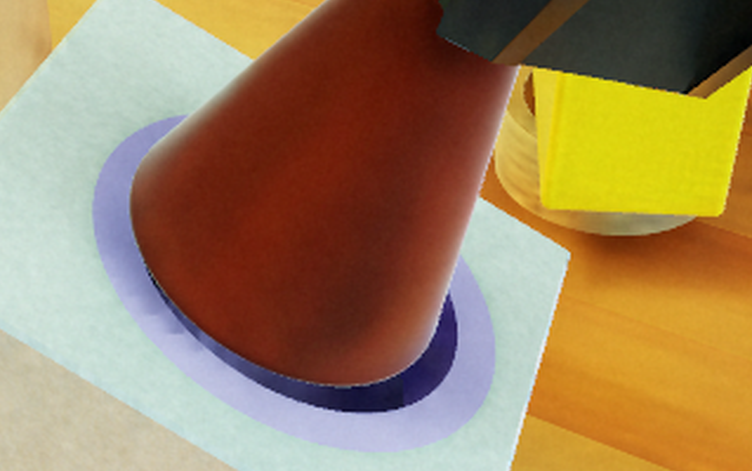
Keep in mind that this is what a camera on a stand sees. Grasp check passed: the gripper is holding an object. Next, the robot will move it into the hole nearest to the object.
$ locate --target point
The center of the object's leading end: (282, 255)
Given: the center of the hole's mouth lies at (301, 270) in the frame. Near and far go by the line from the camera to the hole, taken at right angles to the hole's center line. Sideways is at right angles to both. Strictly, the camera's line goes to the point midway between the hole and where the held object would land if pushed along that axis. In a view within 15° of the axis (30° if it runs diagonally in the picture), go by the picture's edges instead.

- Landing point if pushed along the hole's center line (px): (274, 267)
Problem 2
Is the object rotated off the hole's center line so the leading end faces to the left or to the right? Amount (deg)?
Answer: 1° left
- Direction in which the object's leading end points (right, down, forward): [-0.41, 0.63, 0.66]
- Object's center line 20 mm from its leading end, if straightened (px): (364, 130)
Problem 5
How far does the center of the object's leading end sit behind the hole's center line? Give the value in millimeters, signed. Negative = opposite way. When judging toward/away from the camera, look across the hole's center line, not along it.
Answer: -2.2
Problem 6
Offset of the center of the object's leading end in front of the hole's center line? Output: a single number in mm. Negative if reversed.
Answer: +2.2
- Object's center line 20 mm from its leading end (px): (365, 132)
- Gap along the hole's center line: 2.1 mm
